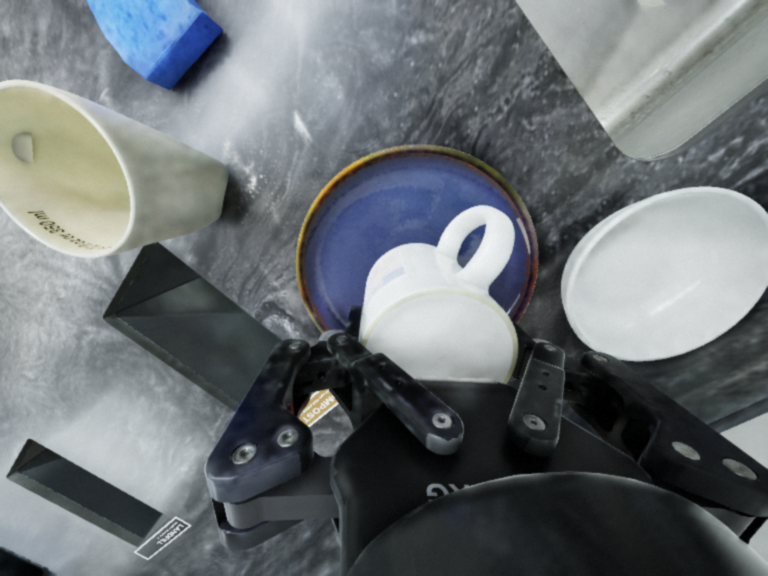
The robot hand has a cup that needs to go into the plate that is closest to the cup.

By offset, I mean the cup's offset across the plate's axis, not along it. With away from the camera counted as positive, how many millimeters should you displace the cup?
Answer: -2 mm
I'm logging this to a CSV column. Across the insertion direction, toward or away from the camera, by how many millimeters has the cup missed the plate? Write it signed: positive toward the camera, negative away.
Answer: -2
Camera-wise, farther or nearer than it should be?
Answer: Farther
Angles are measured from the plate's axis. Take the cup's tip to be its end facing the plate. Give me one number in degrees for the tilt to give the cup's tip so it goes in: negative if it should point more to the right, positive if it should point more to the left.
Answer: -5.5°
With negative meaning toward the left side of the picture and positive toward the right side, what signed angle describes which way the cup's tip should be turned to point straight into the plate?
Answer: +5.5°
